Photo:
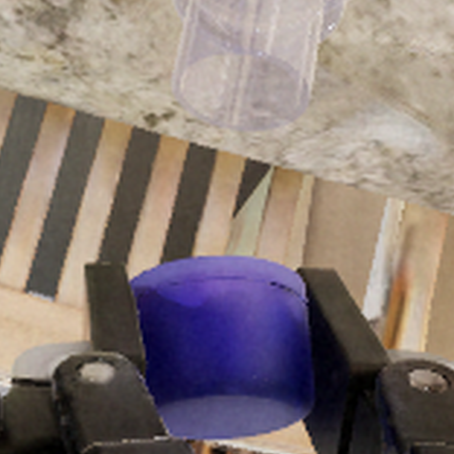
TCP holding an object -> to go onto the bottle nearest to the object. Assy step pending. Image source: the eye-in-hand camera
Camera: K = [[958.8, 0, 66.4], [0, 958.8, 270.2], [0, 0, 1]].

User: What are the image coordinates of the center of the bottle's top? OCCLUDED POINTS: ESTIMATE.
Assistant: (239, 91)
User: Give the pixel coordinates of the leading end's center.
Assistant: (211, 294)
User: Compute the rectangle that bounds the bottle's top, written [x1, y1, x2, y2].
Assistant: [170, 47, 310, 131]
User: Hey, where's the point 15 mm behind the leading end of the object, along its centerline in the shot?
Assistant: (216, 378)
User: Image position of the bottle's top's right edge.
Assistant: (310, 103)
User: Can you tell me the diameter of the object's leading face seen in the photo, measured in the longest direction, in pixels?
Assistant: 185
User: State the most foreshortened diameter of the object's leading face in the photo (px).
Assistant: 73
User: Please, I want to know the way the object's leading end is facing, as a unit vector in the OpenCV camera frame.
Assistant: [0.00, -0.90, 0.43]
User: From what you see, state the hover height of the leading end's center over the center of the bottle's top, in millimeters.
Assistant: 38
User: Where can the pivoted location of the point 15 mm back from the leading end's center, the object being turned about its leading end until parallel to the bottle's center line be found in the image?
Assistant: (195, 376)
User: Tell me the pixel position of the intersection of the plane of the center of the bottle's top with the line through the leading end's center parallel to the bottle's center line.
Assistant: (245, 109)
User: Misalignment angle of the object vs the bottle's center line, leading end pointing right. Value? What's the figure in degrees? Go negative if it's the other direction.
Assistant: -13
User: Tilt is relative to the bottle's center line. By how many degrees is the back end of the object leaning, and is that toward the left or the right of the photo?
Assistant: 13°, toward the right.
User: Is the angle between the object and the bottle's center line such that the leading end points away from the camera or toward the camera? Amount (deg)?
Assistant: 1 degree away
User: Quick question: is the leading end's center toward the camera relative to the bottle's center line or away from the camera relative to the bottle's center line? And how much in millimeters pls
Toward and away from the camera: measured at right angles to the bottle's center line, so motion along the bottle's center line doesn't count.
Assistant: 5 mm away
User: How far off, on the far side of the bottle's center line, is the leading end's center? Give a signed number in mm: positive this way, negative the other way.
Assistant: 5
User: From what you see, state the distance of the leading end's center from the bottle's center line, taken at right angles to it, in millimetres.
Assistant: 5
